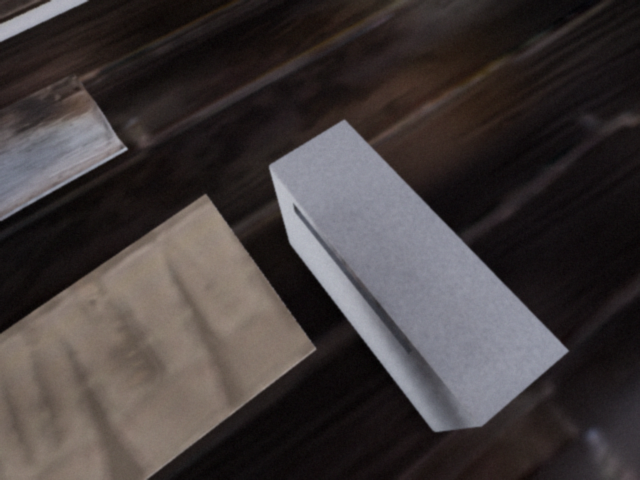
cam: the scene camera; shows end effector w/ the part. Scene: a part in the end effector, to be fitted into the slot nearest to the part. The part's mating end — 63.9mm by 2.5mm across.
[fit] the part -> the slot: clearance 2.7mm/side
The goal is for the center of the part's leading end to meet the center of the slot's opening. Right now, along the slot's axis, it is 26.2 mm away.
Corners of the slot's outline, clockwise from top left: (292, 201), (411, 349), (408, 354), (294, 211)
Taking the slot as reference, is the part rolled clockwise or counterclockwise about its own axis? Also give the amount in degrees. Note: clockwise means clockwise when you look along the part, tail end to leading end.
1 degree counterclockwise
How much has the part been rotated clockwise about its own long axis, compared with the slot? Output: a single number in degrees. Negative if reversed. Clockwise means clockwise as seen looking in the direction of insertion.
-1
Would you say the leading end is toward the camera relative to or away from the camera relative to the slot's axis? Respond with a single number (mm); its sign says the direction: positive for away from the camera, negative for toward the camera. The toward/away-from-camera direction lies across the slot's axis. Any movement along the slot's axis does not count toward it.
-17.5
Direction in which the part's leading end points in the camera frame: [0.80, -0.58, 0.13]
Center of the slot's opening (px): (347, 273)
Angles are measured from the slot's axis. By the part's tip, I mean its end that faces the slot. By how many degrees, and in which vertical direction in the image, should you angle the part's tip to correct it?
2° down
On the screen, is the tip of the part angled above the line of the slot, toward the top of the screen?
Yes
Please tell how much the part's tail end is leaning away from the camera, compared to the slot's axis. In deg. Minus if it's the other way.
+5
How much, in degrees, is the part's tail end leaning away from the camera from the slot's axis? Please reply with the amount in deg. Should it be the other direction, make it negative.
+5
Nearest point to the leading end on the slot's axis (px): (287, 315)
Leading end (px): (256, 265)
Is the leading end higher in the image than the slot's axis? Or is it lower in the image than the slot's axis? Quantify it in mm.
19.4 mm higher
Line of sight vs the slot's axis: 77 degrees
